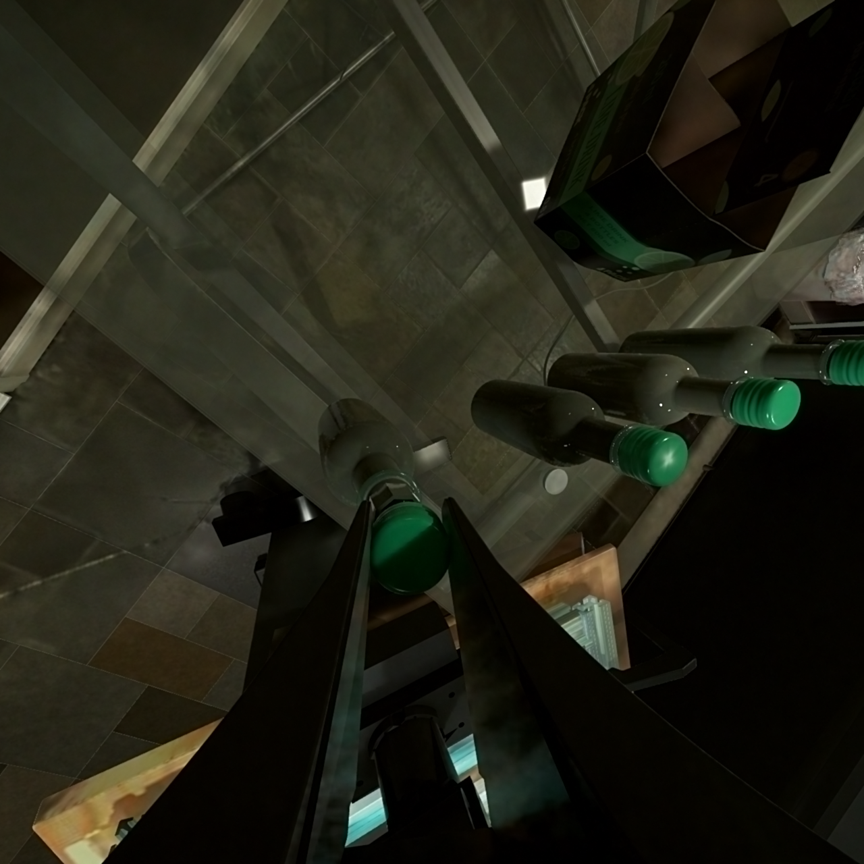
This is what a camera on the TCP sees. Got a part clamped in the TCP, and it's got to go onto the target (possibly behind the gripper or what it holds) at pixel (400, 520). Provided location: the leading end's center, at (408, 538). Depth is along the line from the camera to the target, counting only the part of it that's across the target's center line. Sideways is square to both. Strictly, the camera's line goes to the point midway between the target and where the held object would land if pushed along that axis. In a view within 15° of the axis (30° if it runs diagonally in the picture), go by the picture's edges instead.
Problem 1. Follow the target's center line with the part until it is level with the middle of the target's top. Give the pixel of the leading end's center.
(402, 528)
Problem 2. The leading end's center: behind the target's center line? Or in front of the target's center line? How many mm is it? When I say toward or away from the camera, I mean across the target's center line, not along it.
behind, 3.6 mm
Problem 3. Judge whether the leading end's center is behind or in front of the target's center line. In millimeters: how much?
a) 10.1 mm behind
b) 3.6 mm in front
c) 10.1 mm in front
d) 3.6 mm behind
d
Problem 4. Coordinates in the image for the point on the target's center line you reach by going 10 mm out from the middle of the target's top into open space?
(407, 533)
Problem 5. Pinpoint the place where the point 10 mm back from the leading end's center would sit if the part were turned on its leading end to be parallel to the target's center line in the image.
(416, 553)
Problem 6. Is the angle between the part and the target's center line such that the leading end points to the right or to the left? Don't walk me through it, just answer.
right
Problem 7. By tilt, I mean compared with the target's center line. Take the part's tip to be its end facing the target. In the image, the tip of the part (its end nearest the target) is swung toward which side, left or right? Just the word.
right
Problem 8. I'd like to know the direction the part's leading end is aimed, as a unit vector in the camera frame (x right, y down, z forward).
[-0.11, -0.03, 0.99]
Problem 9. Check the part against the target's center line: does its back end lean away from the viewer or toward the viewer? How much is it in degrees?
toward, 15°
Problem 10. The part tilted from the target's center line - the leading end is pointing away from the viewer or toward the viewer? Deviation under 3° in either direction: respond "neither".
away
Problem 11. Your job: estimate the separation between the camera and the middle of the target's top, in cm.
13.6 cm
